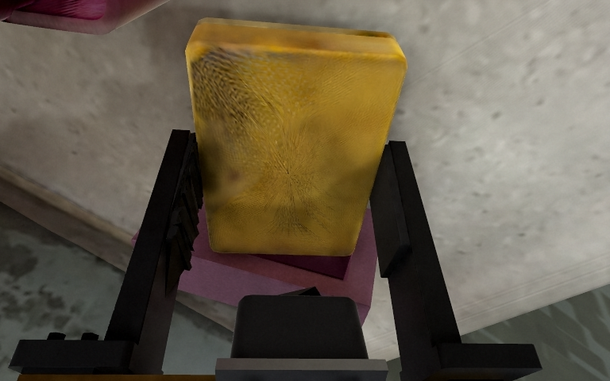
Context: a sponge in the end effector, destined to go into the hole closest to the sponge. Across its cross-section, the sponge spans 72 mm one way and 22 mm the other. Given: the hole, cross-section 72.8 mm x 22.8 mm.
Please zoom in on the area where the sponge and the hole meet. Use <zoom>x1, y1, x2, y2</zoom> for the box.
<zoom>120, 0, 460, 340</zoom>
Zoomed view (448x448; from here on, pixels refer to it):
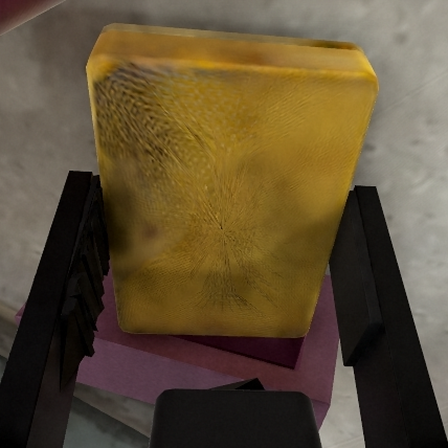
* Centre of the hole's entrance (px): [214, 322]
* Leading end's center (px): [214, 315]
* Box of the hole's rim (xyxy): [115, 280, 308, 371]
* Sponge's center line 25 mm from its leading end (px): [218, 271]
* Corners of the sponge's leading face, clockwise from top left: [129, 291], [298, 297], [304, 339], [121, 334]
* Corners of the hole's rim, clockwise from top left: [138, 280], [308, 325], [299, 371], [115, 320]
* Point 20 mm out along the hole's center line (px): [217, 289]

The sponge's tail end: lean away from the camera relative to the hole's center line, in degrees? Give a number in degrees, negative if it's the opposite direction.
0.4

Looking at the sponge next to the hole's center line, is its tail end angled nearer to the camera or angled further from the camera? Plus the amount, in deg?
Further, 0.4 degrees

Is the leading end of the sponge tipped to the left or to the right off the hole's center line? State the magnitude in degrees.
Right, 0.9 degrees

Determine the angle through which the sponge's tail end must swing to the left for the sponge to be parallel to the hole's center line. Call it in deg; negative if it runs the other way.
-0.9

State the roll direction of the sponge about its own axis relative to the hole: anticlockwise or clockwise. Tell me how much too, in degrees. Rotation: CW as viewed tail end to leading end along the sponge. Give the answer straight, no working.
Anticlockwise, 16.0 degrees

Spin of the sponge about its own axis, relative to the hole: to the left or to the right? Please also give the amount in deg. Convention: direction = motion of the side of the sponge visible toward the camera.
Right, 16.0 degrees

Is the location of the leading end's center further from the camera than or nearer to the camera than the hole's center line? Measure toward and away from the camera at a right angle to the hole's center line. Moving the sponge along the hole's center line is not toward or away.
Further

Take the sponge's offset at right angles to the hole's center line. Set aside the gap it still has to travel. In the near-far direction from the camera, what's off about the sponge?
It's too far from the camera.
